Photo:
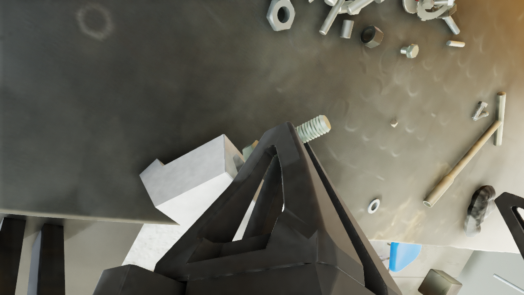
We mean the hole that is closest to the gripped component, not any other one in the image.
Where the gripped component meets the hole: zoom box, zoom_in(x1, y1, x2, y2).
zoom_in(200, 70, 370, 240)
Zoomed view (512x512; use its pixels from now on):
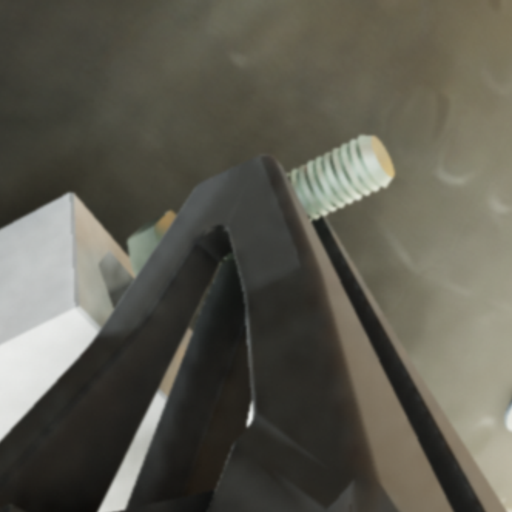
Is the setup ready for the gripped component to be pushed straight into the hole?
No. Tilt the gripped component's tail end 15° away from the camera, pivoting on its leading end. Shift the gripped component 1.9 mm down in the image. Then slide it straight in.
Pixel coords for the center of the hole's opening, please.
[125, 294]
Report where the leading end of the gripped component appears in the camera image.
[154, 268]
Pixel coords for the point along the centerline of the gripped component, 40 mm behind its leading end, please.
[364, 165]
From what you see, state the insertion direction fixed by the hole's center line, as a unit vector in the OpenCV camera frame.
[-0.87, 0.44, 0.23]
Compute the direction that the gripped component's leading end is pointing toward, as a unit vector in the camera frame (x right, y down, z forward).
[-0.79, 0.40, 0.47]
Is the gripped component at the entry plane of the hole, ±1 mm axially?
No
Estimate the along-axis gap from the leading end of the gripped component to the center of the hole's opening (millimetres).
6.6 mm
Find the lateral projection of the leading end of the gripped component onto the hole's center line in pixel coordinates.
[158, 278]
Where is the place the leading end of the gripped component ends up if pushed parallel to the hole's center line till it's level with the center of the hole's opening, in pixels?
[120, 284]
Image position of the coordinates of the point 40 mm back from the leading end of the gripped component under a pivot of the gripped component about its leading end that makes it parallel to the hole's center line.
[372, 159]
